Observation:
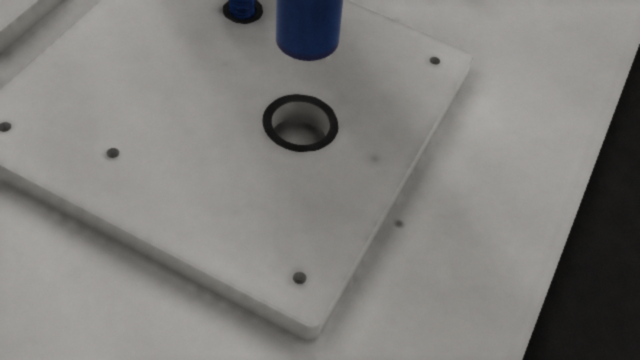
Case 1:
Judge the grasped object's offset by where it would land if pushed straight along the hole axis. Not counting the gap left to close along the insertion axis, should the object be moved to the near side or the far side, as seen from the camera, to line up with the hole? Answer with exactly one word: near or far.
far
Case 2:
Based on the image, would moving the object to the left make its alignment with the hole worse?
Yes
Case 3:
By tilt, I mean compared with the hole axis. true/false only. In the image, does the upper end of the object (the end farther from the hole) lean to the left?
true
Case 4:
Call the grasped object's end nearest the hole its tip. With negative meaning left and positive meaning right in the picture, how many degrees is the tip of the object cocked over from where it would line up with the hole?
4°
